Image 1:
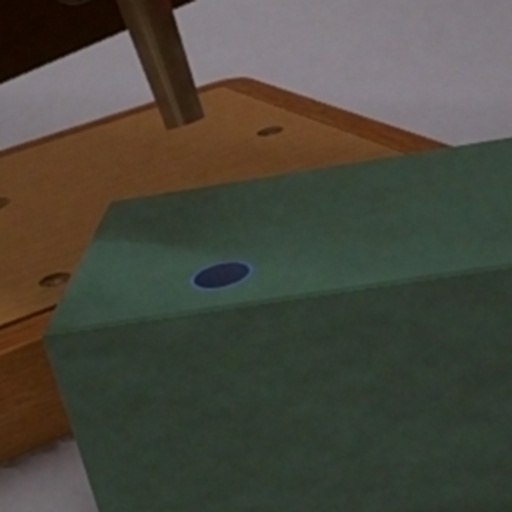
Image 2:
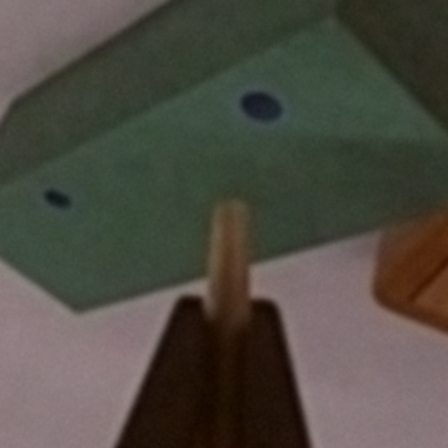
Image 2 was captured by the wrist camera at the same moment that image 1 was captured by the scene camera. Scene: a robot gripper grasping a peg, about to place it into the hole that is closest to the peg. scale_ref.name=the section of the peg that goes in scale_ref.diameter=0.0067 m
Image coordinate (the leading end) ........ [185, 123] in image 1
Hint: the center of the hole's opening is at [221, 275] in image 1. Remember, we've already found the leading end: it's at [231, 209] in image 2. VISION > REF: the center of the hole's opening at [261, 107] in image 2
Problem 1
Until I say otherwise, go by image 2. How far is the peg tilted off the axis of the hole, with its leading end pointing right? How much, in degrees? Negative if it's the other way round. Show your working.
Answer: Leading end at [231, 209]
30 mm back along its center line: [224, 417]
If it were straight, that would be at [171, 406]
The difference has a component of 53.7 px right
At about 8.26 px/mm, that's 53.7 / 8.26 = 6.5 mm
Its back end leans asin(6.5 / 30) = 13° that way, so its leading end points left
=> -13
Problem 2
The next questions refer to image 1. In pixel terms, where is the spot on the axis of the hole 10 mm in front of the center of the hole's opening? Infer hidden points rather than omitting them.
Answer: [204, 205]
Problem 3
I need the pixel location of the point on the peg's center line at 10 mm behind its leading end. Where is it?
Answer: [158, 44]
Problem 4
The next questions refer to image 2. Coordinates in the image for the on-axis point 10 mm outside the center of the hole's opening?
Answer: [247, 152]
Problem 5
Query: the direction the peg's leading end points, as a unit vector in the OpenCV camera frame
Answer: [0.08, -0.71, 0.70]
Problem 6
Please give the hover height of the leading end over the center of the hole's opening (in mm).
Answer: 20.9
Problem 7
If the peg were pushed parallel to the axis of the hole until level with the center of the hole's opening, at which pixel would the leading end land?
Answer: [262, 108]
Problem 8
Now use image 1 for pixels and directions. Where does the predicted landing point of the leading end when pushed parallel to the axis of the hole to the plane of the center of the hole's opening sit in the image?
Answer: [221, 274]
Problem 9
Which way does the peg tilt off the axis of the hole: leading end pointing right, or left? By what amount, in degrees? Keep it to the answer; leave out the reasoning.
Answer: 6 degrees right
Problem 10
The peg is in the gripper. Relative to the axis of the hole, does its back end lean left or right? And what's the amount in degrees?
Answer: 6 degrees left
